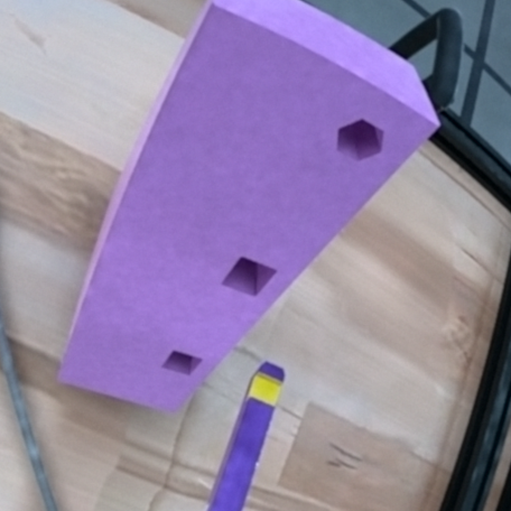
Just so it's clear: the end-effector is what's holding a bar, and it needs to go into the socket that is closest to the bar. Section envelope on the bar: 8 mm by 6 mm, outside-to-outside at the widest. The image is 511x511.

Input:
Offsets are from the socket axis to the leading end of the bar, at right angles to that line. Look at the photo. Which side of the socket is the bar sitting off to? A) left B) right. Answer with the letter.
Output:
B

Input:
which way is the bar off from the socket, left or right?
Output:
right

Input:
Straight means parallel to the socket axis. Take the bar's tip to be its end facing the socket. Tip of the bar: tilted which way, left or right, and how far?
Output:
14° to the right

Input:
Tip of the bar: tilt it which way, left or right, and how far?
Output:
14° to the left

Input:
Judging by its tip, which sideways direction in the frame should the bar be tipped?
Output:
Left

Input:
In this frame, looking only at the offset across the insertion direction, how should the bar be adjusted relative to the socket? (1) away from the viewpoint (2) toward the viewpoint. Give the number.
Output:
2

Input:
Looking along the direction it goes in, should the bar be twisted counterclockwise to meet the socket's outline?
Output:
No.

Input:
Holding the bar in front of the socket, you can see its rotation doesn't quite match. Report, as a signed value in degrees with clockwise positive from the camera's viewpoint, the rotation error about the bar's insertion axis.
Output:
-9 degrees
